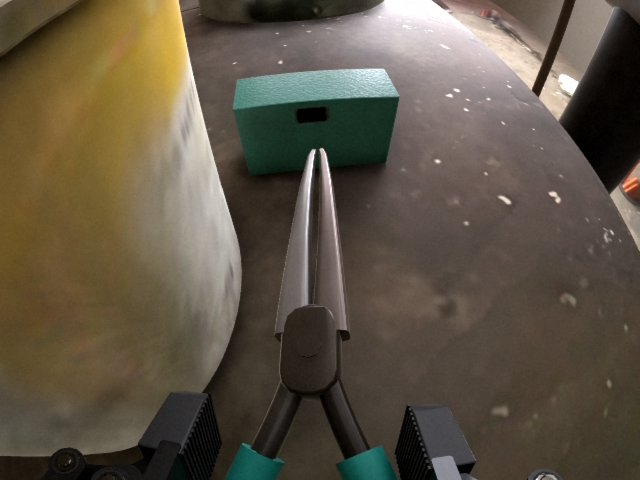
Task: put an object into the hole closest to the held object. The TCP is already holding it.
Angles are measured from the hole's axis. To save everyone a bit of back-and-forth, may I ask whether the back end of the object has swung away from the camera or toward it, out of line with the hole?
Toward

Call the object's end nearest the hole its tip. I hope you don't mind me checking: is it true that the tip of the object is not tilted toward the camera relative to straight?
Yes

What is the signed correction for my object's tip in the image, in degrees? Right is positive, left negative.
-6°

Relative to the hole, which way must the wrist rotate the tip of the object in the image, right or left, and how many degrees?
Left, 6 degrees

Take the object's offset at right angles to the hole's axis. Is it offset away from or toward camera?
Toward

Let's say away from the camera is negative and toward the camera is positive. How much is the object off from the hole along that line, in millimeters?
+2.8 mm

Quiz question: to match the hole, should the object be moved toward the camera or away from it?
Away from it

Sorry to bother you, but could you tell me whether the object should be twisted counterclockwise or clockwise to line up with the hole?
Clockwise

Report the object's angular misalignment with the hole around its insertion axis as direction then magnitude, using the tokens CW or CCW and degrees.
CCW 8

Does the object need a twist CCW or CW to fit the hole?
It needs an 8° twist CW.

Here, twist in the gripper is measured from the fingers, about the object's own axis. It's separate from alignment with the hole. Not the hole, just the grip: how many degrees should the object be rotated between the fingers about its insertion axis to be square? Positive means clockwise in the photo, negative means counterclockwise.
11°

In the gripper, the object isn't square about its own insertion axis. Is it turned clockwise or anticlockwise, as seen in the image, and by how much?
anticlockwise, 11°

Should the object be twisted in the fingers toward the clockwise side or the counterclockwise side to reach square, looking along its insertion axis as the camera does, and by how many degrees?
the clockwise side, 11 degrees
